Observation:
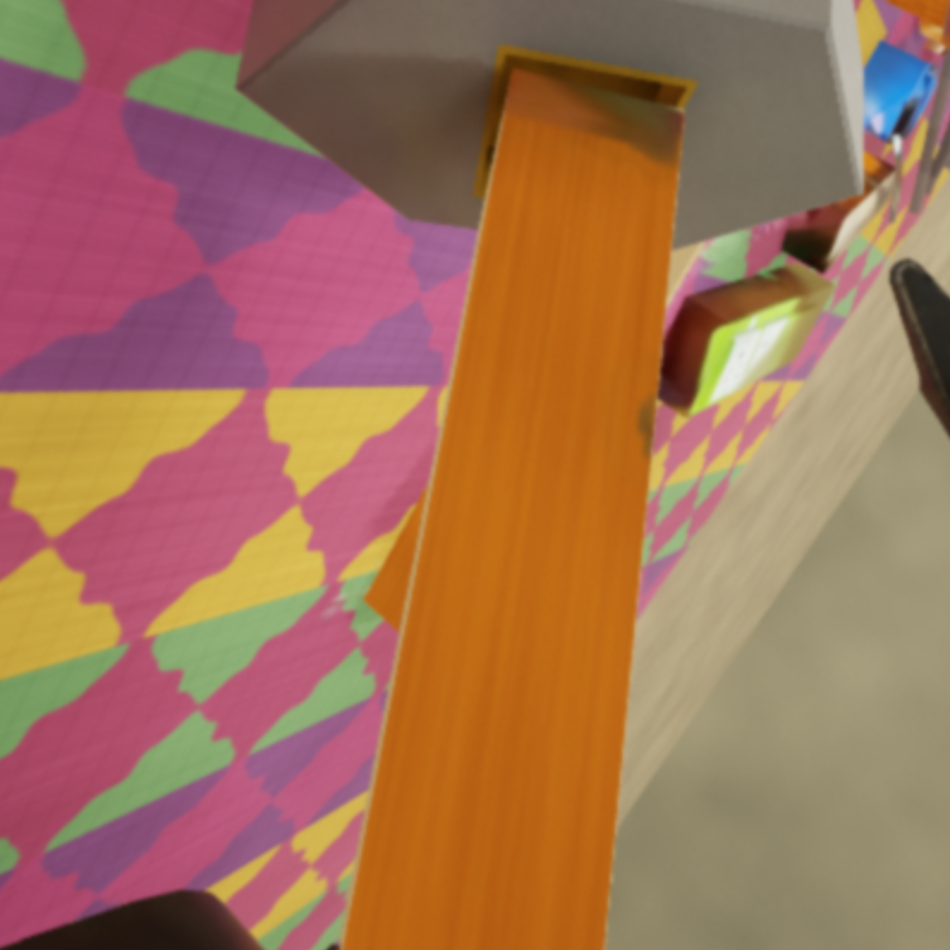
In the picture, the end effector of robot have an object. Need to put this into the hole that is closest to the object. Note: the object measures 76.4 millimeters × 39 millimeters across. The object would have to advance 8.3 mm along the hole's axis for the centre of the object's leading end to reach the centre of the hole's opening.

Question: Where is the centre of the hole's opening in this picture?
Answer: [569, 147]
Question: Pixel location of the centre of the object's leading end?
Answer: [569, 176]
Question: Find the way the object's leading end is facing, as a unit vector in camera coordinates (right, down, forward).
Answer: [0.10, -0.90, 0.43]
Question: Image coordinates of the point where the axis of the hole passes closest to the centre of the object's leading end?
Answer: [566, 176]
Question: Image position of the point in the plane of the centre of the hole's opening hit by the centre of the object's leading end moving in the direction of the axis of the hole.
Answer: [572, 147]
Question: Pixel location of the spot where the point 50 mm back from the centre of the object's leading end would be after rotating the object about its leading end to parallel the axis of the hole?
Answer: [550, 367]
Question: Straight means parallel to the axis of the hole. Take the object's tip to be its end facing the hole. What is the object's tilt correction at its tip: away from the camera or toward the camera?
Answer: The tip needs 9° toward the camera.
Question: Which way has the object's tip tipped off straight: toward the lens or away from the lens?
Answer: Away from the lens, by 9°.
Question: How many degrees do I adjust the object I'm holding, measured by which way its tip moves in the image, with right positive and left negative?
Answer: -3°
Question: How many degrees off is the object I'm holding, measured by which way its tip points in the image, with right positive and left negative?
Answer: 3°
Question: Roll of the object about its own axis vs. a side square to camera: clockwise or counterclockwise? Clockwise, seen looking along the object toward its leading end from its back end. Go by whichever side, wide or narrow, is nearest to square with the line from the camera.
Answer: Clockwise
